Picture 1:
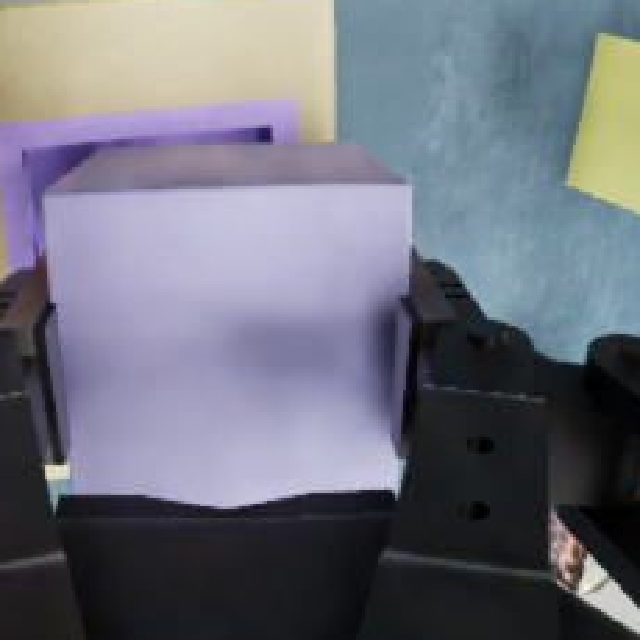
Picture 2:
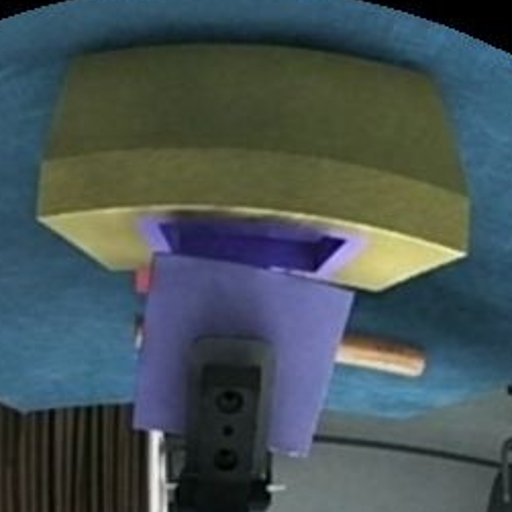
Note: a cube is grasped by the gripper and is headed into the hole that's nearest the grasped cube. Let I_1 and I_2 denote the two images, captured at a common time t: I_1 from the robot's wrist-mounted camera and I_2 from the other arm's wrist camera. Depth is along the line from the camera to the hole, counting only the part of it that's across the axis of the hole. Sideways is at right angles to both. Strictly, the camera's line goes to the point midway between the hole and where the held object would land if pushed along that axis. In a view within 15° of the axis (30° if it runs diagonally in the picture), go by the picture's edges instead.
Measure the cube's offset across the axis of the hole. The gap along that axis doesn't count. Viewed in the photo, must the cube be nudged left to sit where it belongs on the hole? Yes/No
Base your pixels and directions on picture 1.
Yes

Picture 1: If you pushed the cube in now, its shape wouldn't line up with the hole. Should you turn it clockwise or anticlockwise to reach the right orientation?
Turn it anticlockwise.

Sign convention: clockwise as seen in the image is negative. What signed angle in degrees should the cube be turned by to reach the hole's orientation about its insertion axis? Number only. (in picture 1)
2

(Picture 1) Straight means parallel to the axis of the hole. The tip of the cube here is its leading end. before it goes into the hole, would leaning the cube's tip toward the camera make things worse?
no

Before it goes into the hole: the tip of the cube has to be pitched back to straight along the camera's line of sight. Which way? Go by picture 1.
Toward the lens

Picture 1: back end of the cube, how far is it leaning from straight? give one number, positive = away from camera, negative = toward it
-10°

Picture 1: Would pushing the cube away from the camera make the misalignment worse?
Yes

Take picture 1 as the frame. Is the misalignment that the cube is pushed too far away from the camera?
Yes

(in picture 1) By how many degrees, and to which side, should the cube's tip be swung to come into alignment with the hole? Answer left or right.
9 degrees, left

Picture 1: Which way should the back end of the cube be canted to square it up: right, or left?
It should be canted right.

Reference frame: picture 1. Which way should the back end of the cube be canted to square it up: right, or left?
It should be canted right.
